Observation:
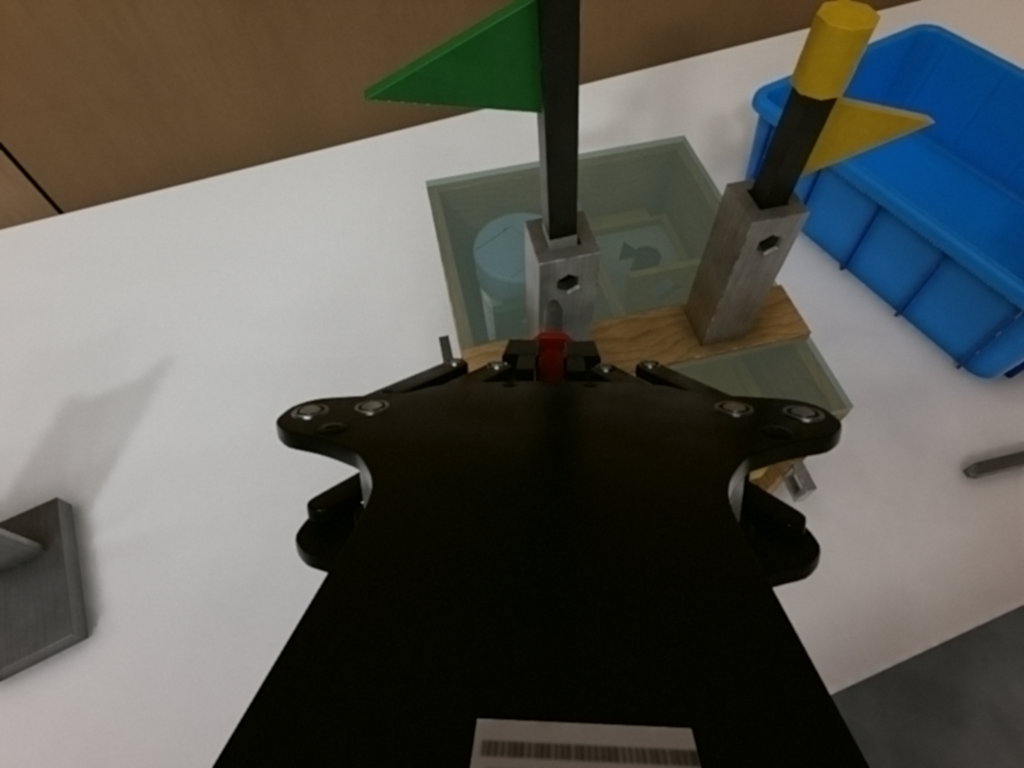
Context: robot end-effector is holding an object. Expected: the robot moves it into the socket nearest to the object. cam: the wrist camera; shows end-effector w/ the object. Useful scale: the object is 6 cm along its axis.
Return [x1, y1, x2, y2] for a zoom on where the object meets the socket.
[490, 230, 640, 380]
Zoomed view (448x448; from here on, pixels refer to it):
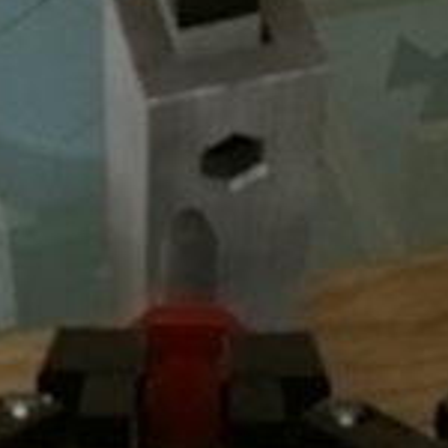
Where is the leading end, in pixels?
(190, 219)
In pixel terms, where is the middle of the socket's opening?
(234, 162)
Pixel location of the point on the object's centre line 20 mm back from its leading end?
(187, 327)
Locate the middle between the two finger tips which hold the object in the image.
(185, 394)
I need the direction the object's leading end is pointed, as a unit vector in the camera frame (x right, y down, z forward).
[0.07, -0.65, 0.75]
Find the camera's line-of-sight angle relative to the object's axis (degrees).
33
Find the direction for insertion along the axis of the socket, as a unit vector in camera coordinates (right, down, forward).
[-0.22, -0.82, 0.52]
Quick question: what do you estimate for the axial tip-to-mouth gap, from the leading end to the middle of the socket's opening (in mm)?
3.8
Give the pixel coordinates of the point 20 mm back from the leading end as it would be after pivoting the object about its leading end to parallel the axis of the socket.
(239, 363)
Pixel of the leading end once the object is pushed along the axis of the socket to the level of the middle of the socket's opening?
(182, 193)
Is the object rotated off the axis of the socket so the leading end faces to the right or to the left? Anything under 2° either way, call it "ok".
Right
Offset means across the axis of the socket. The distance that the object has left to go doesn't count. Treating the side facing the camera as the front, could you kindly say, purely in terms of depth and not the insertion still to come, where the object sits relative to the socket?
Behind it
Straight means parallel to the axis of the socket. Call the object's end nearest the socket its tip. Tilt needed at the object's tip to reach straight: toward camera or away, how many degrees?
Toward, 21°
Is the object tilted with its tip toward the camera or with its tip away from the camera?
It's tilted 21° with its tip away from the camera.
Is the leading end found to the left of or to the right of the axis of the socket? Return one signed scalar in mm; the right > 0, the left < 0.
-6.5
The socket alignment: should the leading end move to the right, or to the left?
Right
